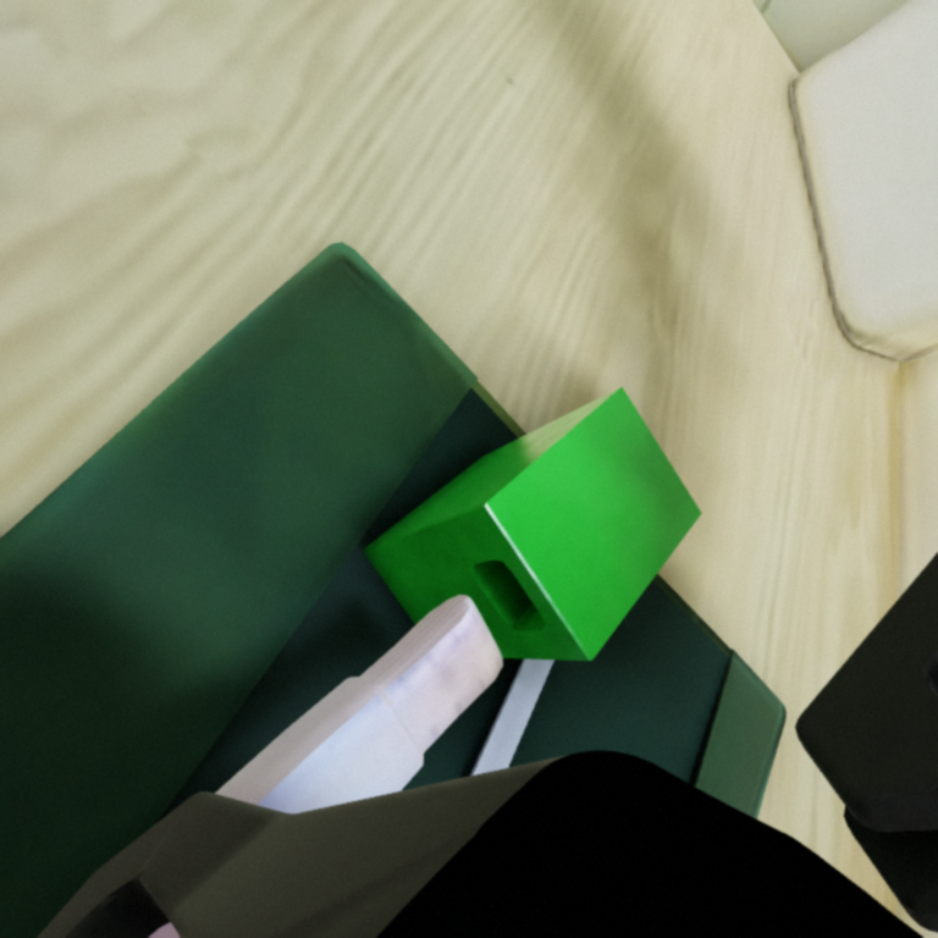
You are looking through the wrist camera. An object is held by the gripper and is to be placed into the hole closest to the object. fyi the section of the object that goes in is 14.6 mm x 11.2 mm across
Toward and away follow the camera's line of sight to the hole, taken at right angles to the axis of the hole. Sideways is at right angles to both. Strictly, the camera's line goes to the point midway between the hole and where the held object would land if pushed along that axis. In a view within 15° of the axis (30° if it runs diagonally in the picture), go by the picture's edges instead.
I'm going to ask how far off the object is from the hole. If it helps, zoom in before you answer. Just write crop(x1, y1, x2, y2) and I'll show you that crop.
crop(250, 480, 700, 930)
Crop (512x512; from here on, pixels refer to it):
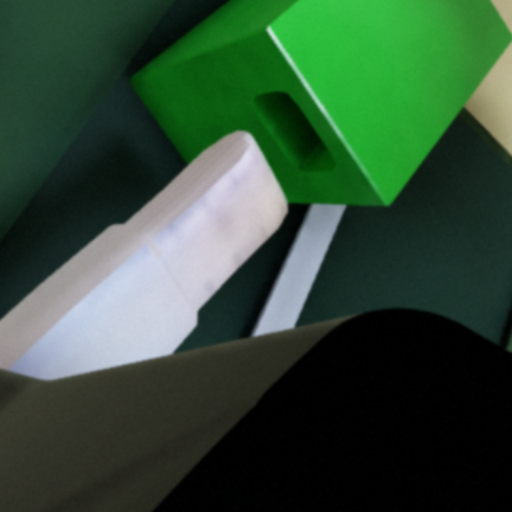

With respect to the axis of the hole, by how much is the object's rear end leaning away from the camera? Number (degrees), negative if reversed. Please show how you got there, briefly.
If it were straight, the object would be seen about 65° from end-on
It's seen about 66° from end-on
Its rear end leans 66 - 65 = 1° away from the camera, so its leading end points towards the camera
Answer: 1

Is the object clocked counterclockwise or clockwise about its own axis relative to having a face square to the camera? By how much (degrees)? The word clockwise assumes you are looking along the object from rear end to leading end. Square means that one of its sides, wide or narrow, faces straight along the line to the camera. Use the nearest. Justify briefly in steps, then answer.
Across its leading end, its midline runs from [242, 130] to [281, 201]
Square to the camera, that would run from [232, 133] to [293, 201]
So it's rolled about 30° clockwise
Answer: 30° clockwise

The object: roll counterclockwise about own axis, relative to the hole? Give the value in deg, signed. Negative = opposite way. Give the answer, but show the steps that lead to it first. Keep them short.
Across its leading end, its midline runs from [242, 130] to [281, 201]
Matched to the hole, that would run from [238, 130] to [286, 202]
So it's rolled about 10° clockwise
Answer: -10

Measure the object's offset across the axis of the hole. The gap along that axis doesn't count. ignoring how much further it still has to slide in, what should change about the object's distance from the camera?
make it farther

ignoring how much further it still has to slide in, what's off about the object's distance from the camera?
it's too close

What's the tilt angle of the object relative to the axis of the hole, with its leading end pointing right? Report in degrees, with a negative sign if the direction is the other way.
2

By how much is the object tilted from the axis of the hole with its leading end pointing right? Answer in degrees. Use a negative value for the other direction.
2
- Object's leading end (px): [262, 166]
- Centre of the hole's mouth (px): [292, 132]
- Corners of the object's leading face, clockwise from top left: [228, 128], [257, 132], [297, 206], [266, 197]
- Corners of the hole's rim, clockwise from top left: [245, 97], [286, 88], [342, 170], [296, 172]
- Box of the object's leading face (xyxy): [228, 128, 297, 206]
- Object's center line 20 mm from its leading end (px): [159, 266]
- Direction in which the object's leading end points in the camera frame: [0.68, -0.49, 0.55]
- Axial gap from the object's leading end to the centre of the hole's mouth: 8.7 mm
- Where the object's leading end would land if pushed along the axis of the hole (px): [298, 129]
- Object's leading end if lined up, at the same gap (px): [256, 169]
